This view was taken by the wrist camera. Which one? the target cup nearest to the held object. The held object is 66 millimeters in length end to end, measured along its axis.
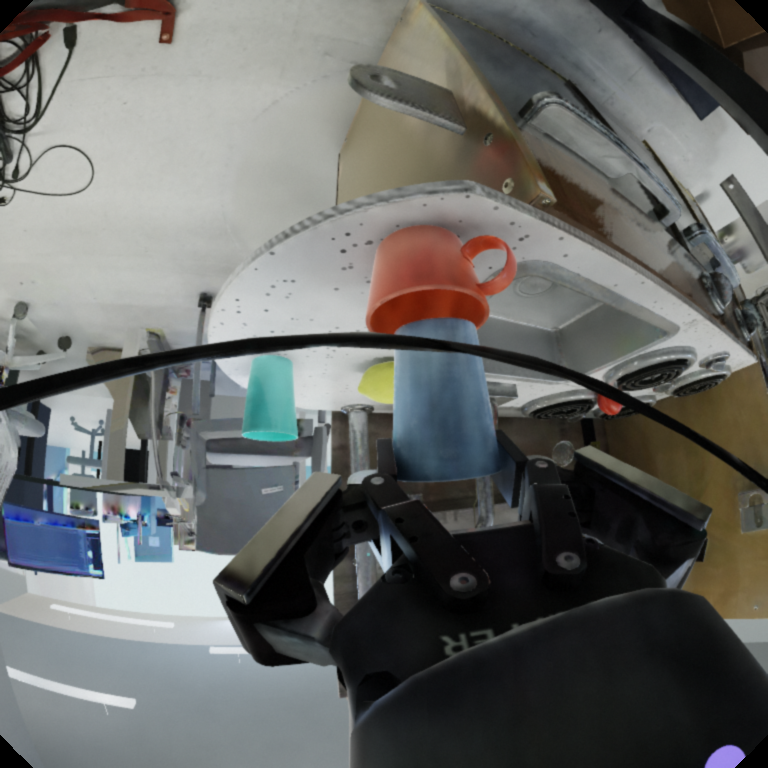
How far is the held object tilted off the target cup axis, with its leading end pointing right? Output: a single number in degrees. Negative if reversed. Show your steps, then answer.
Leading end at (434, 329)
50 mm back along its center line: (444, 438)
If it were straight, that would be at (446, 437)
The difference has a component of 1.9 px left
At about 2.31 px/mm, that's 1.9 / 2.31 = 0.8 mm
Its back end leans asin(0.8 / 50) = 1° that way, so its leading end points right
Answer: 1
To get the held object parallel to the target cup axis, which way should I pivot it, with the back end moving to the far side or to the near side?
Near side
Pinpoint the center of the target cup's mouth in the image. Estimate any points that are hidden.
(428, 321)
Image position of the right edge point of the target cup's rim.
(485, 315)
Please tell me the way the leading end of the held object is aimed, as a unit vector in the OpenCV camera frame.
[-0.06, -0.99, 0.14]
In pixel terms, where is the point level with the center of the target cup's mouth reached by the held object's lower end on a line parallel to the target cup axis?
(433, 320)
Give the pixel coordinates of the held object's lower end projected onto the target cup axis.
(429, 330)
